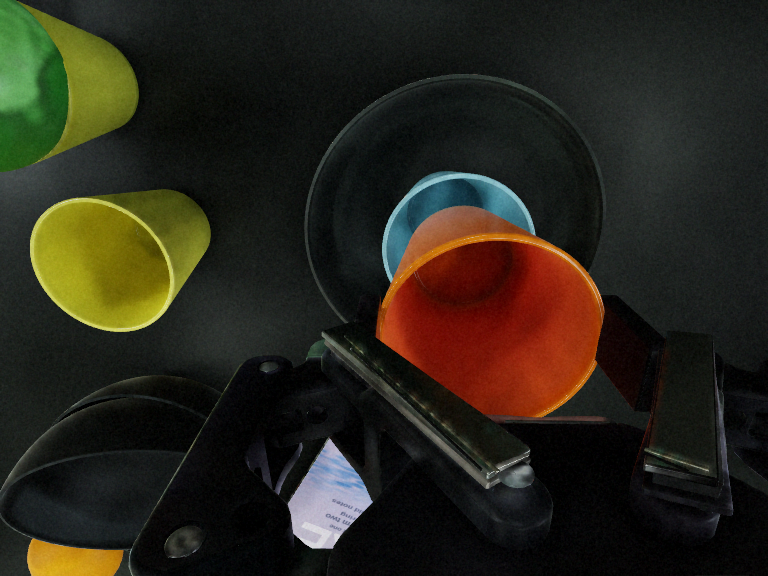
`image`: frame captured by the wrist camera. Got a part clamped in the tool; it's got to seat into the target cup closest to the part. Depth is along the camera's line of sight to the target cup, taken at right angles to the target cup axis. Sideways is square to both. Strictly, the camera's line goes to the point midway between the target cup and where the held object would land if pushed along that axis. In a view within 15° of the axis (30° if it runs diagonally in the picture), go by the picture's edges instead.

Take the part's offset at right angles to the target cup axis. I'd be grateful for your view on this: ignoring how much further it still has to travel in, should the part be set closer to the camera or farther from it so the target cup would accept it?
closer

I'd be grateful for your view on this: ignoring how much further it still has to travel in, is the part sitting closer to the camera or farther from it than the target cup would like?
farther

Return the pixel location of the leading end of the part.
[460, 257]

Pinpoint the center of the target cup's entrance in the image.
[458, 251]

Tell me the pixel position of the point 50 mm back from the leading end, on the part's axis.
[474, 300]

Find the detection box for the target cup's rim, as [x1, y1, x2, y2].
[387, 179, 531, 315]

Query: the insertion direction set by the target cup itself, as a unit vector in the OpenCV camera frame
[0.04, -0.39, 0.92]

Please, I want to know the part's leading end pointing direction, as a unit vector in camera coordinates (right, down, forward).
[0.04, -0.41, 0.91]

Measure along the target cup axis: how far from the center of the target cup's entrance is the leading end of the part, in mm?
1.4 mm

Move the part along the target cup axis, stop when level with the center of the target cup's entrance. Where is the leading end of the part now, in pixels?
[459, 256]

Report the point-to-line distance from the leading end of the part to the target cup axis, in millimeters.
2.9 mm
